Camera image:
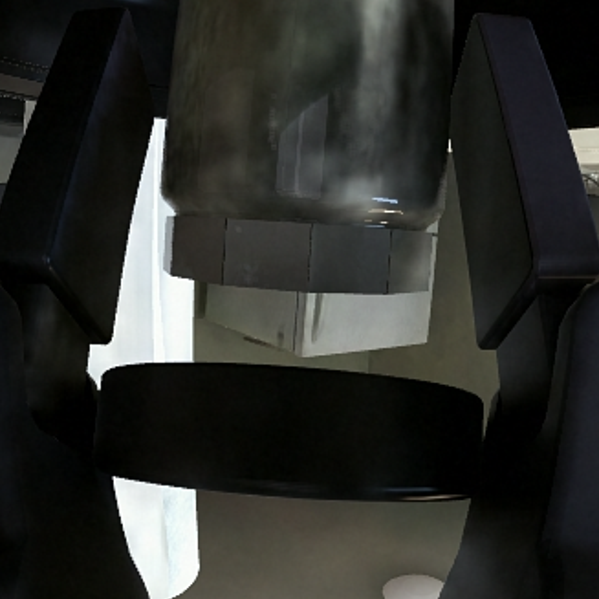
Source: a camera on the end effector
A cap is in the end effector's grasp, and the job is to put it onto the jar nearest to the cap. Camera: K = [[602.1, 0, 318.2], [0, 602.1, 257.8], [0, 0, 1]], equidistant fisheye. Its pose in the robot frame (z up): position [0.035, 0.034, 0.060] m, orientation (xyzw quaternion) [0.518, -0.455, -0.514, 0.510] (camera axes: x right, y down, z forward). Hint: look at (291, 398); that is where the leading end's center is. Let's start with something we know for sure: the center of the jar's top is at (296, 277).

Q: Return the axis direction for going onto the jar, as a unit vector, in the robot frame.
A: [0.00, 0.00, -1.00]
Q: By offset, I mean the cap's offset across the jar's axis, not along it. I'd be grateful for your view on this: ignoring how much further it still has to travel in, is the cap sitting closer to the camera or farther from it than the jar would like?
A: closer
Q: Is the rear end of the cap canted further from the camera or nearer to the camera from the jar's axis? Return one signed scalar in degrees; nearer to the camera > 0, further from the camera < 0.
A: 23
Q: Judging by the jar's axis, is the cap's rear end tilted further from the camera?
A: No
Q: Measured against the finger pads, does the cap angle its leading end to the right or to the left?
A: Right
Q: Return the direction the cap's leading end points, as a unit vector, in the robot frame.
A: [-0.40, -0.02, -0.92]
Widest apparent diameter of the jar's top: 265 px
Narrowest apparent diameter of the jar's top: 24 px
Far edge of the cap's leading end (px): (289, 416)
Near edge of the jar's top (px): (295, 292)
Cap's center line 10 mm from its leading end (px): (286, 482)
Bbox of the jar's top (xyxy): [164, 265, 428, 295]
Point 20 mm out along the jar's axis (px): (288, 410)
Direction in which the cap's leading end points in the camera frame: [0.06, -0.93, 0.35]
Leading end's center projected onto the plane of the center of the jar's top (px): (298, 290)
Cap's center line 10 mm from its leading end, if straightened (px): (287, 475)
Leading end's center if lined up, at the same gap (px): (291, 364)
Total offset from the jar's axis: 17.8 mm
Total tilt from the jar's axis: 23°
